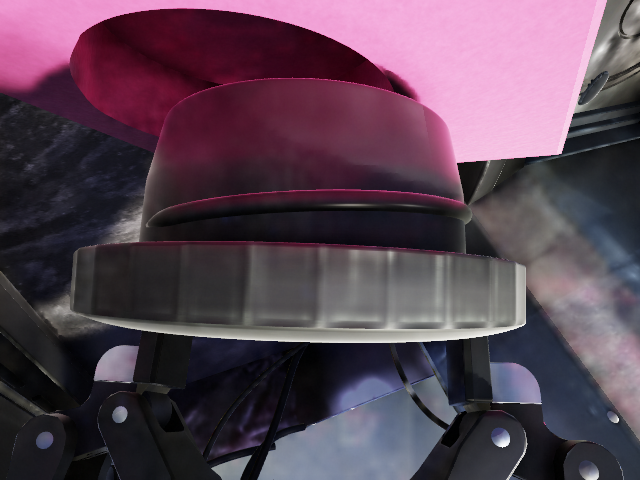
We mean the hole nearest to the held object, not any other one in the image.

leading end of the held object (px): [308, 142]
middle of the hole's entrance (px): [239, 106]
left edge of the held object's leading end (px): [167, 132]
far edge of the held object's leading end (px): [298, 177]
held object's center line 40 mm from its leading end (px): [302, 314]
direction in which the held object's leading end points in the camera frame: [0.03, -0.99, 0.12]
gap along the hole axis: 9 mm
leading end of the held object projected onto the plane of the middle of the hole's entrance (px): [309, 107]
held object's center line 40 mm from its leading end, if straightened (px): [300, 314]
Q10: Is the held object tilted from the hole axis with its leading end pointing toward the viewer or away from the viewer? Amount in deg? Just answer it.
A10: away, 1°
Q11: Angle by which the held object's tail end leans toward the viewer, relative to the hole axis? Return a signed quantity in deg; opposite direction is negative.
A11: 1
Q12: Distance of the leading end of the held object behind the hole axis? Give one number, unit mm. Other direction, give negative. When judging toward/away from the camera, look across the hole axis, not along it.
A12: -3
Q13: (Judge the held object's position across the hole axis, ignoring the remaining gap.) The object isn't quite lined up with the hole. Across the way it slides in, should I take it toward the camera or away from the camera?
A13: away
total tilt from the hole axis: 1°
